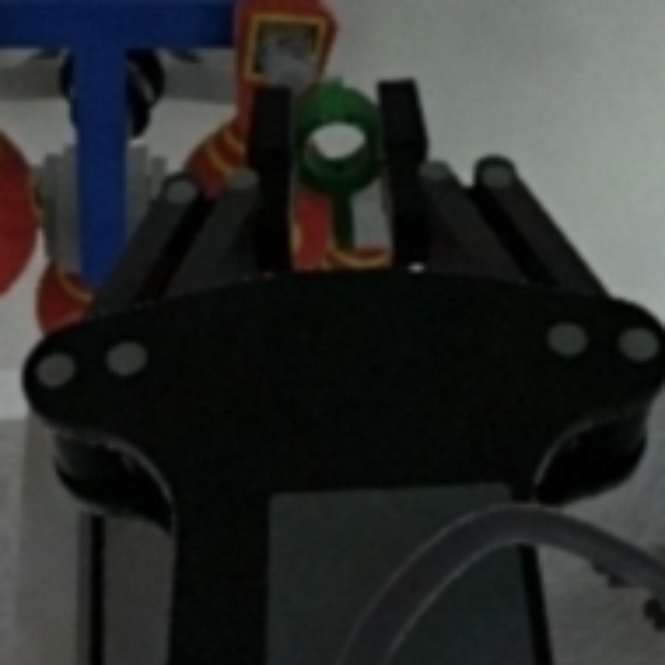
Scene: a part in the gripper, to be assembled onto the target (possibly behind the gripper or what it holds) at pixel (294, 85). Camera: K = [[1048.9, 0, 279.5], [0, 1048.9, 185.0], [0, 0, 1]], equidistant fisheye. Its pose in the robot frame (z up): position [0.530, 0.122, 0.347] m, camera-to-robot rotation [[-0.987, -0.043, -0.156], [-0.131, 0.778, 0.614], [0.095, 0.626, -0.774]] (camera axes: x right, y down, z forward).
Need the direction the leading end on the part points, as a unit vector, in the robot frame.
[-0.11, 0.12, -0.99]
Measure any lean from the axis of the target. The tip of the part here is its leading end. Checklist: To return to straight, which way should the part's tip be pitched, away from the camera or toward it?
The tip should be pitched 8.4° toward the camera.
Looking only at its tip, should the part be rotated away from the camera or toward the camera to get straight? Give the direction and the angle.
Toward the camera, 8.4°
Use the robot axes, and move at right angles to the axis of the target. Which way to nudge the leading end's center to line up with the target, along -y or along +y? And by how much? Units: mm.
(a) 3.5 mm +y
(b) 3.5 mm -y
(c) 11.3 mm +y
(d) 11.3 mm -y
a
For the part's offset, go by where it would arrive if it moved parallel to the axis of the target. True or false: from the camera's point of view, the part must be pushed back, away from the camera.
True
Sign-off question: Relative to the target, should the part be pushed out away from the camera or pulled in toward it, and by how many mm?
Out away from the camera, 1.6 mm
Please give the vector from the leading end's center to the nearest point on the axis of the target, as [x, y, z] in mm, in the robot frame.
[5.2, 3.5, 0.0]
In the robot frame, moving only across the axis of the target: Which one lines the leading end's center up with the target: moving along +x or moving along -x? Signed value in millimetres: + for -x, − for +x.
-5.2
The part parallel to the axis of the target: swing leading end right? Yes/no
No
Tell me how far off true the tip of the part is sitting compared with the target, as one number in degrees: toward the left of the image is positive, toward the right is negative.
-3.7°
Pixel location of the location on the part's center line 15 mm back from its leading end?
(338, 167)
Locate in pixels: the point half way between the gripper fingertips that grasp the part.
(335, 125)
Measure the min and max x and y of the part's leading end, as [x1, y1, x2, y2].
[286, 84, 381, 167]
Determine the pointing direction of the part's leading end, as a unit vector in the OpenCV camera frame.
[0.00, -0.52, 0.85]
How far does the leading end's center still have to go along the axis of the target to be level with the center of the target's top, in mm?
18.8 mm
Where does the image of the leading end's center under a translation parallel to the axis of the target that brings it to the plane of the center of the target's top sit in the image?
(321, 73)
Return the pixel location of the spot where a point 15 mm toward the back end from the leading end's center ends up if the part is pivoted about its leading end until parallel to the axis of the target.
(345, 176)
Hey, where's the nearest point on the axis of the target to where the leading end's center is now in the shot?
(304, 140)
